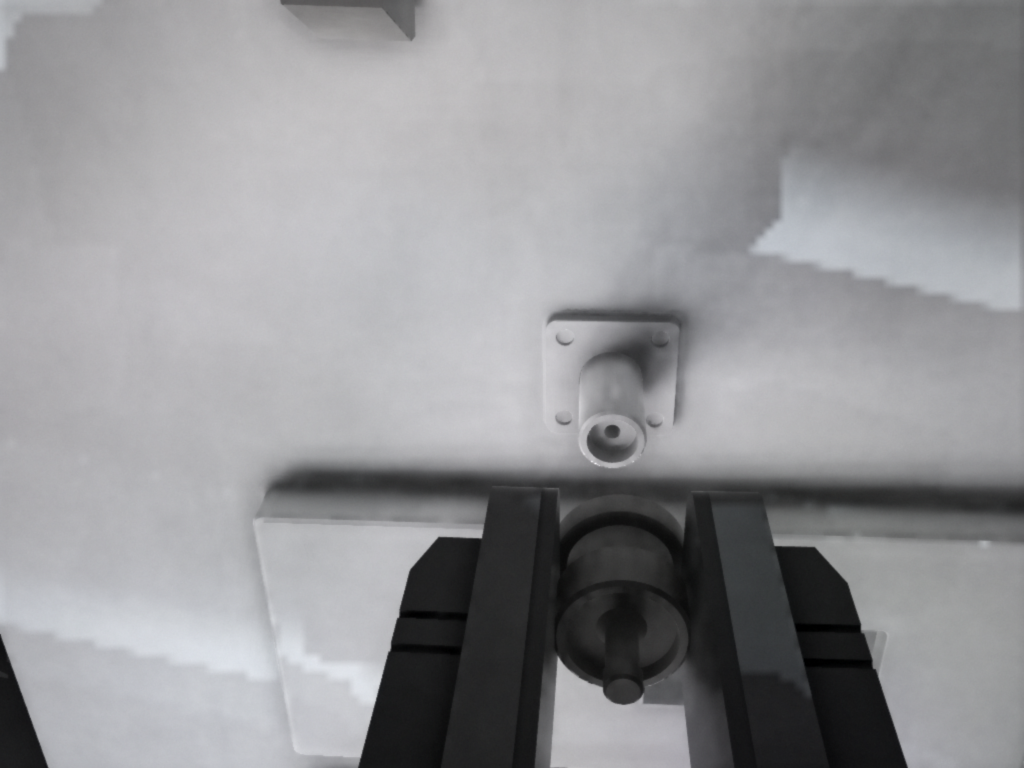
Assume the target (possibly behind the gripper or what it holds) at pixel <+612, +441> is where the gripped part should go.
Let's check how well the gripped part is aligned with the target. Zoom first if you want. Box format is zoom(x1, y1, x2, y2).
zoom(350, 238, 880, 768)
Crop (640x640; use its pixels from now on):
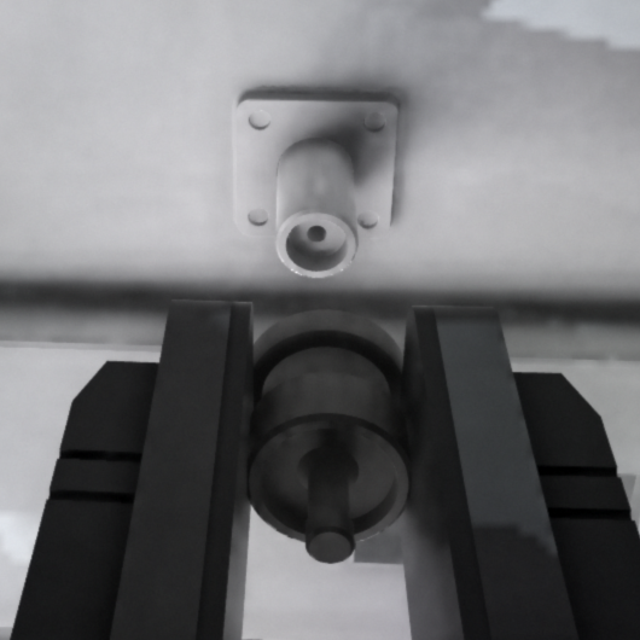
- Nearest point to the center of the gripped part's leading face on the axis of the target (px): [319, 337]
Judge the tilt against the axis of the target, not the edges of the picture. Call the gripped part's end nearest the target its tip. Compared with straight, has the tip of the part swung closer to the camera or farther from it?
farther
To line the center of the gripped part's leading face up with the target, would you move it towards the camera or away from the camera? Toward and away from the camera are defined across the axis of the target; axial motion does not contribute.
Towards
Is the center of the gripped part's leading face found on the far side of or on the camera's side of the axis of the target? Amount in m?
Far side, 0.0043 m
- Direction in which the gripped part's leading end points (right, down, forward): [0.08, -0.44, 0.89]
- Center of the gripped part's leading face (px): [325, 375]
